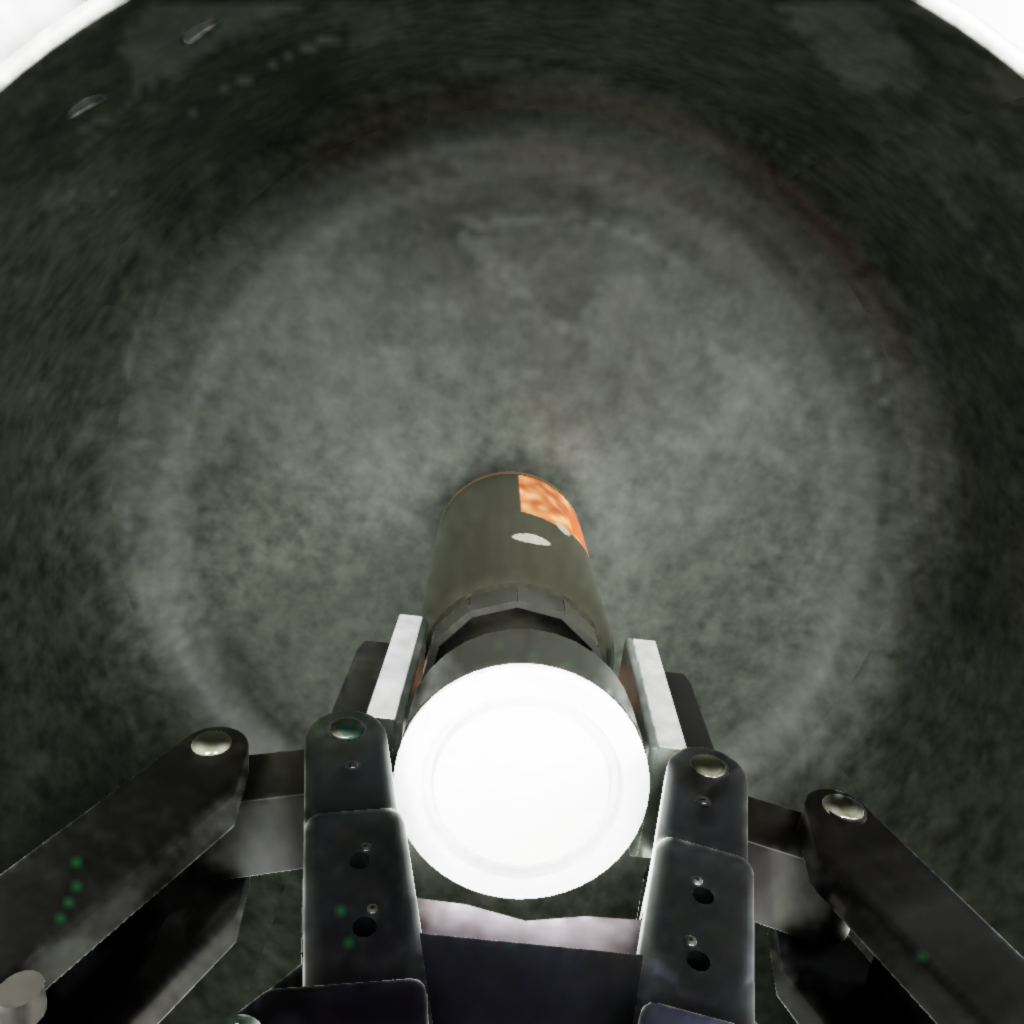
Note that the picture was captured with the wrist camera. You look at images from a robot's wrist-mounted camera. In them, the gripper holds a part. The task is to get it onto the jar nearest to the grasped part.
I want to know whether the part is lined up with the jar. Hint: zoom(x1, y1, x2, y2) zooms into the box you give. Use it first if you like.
zoom(290, 490, 740, 940)
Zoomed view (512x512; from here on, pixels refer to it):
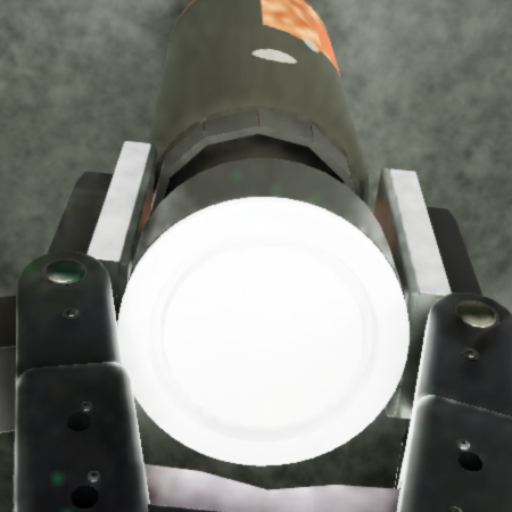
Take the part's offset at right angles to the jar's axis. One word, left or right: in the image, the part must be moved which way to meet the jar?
left
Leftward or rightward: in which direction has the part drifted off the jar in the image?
Rightward
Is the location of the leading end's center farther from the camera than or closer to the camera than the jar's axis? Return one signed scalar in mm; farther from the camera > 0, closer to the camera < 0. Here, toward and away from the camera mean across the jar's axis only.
4
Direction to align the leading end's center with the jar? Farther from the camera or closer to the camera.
closer
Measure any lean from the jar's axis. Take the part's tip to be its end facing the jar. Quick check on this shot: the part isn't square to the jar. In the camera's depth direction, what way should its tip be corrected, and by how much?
Toward the camera, 6°
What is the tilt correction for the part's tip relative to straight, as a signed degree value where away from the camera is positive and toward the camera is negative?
-6°
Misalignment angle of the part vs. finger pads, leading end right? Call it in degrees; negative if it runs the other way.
0
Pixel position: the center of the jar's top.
(255, 223)
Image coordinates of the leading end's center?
(262, 280)
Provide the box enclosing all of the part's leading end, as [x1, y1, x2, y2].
[131, 157, 392, 396]
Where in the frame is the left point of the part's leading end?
(131, 285)
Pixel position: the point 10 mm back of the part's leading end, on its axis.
(262, 313)
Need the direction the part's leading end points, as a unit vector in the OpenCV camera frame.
[0.00, -0.21, 0.98]
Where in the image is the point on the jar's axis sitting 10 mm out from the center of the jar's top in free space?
(256, 256)
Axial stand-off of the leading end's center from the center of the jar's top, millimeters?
10 mm
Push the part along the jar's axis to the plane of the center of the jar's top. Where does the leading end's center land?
(260, 245)
